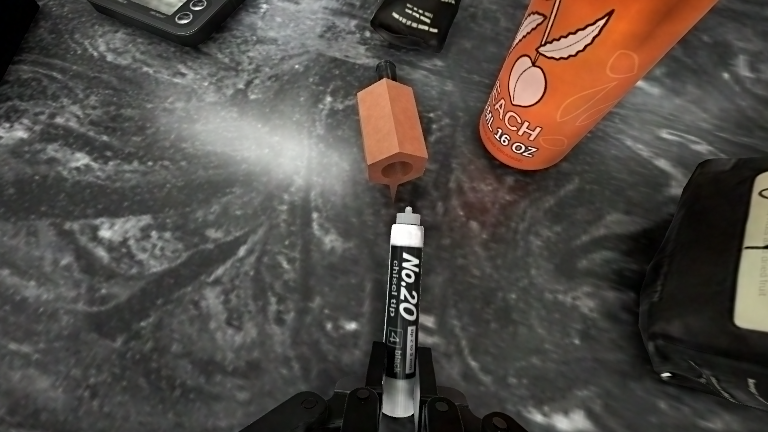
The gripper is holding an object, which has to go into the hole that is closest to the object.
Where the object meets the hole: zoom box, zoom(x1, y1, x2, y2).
zoom(300, 140, 530, 370)
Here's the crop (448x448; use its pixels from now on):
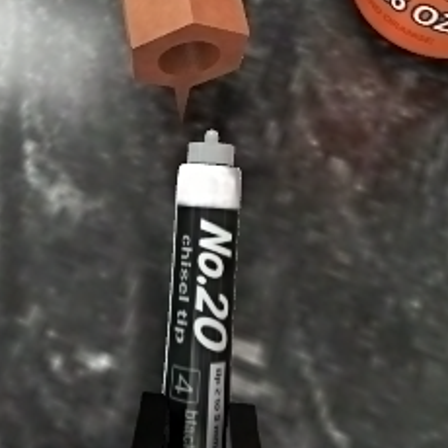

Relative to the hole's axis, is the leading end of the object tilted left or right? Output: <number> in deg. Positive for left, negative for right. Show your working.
Leading end at (212, 129)
50 mm back along its center line: (201, 314)
If it were straight, that would be at (248, 315)
The difference has a component of 47.5 px left
At about 3.91 px/mm, that's 47.5 / 3.91 = 12.1 mm
Its back end leans asin(12.1 / 50) = 14° that way, so its leading end points right
Final answer: -14

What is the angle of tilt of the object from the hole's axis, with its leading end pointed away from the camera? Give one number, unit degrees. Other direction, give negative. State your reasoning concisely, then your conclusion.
If it were straight, the object would be seen about 68° from end-on
It's seen about 82° from end-on
Its back end leans 82 - 68 = 14° farther from the camera, so its leading end points closer to the camera
Final answer: -14
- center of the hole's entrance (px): (189, 59)
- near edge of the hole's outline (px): (185, 42)
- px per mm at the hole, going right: 3.5
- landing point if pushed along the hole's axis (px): (198, 57)
